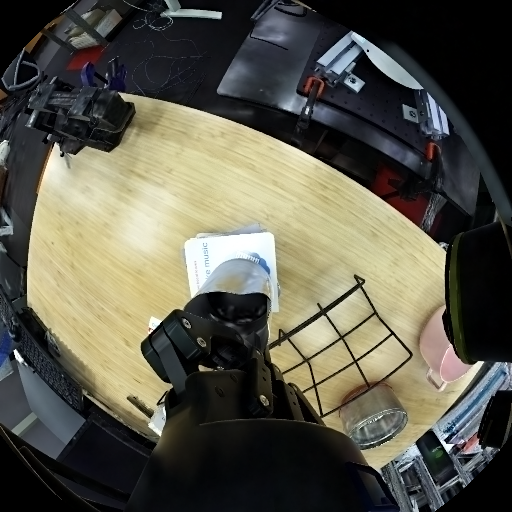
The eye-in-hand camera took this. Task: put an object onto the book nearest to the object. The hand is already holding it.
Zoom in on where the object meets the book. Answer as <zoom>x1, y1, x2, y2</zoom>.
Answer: <zoom>170, 220, 340, 390</zoom>
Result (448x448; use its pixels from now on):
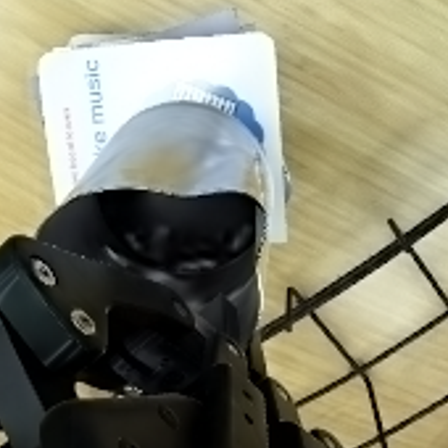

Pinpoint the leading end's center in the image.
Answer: [182, 190]

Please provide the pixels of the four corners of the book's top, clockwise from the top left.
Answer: [34, 53], [273, 30], [288, 243], [63, 251]

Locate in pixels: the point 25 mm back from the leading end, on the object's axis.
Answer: [172, 212]

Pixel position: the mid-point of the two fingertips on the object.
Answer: [218, 330]

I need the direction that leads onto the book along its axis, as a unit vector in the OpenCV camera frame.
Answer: [0.08, -0.14, 0.99]

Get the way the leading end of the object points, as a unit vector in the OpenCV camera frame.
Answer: [0.07, -0.17, 0.98]

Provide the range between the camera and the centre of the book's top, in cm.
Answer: 23.5 cm

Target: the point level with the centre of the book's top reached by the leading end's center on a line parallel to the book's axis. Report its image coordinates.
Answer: [183, 188]

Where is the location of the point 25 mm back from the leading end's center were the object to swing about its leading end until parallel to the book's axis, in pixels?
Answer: [172, 210]

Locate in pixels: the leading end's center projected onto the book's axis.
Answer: [158, 151]

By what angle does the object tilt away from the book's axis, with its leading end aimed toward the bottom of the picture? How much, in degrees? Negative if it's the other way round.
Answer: -1

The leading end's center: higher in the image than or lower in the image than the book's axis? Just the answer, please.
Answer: lower
